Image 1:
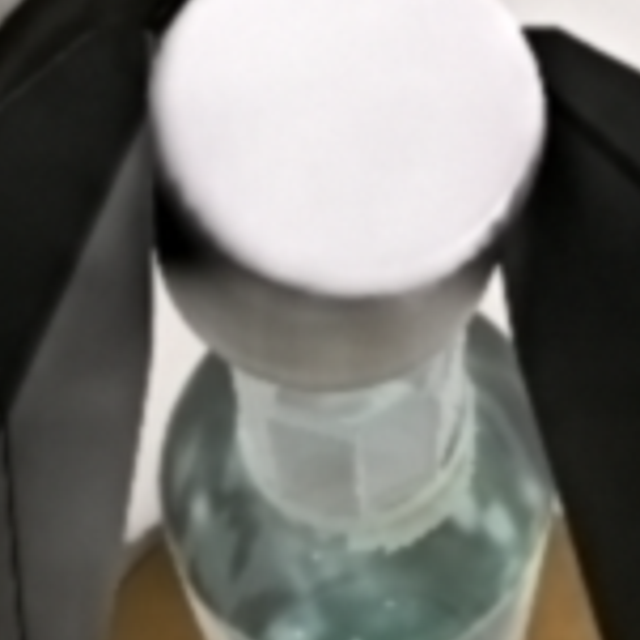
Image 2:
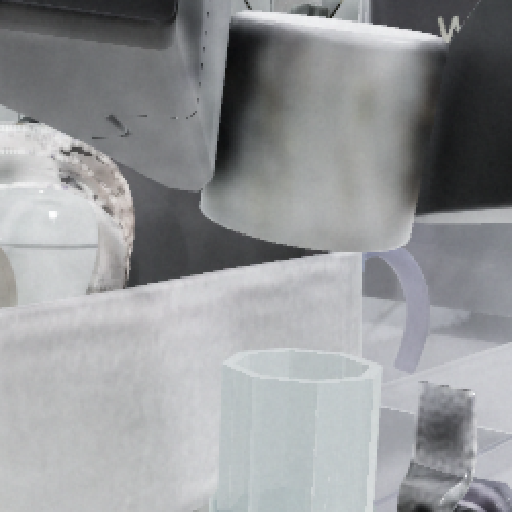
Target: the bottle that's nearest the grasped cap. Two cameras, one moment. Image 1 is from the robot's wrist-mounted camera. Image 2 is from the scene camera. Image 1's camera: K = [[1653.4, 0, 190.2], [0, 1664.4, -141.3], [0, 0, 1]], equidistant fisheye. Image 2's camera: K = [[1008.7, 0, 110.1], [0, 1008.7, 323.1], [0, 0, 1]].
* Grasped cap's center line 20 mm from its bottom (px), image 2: [336, 35]
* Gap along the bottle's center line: 0.0161 m
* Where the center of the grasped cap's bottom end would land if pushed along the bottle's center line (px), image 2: [295, 364]
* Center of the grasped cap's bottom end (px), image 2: [302, 221]

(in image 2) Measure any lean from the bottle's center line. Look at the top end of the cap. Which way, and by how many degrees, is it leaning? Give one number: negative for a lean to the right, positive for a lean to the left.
-7°

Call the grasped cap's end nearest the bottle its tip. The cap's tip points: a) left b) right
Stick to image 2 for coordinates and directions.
a
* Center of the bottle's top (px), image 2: [302, 364]
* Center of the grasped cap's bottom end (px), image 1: [325, 227]
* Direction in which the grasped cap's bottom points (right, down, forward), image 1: [0.01, 0.53, 0.85]
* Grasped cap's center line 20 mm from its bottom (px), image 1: [347, 107]
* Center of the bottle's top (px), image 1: [345, 331]
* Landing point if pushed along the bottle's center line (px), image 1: [335, 331]

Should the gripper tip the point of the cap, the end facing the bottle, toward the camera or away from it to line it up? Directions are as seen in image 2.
Toward the camera

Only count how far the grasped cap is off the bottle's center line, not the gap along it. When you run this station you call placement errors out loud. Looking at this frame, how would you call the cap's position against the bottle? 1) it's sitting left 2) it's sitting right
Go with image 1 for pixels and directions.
1

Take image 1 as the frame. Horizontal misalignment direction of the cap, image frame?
left
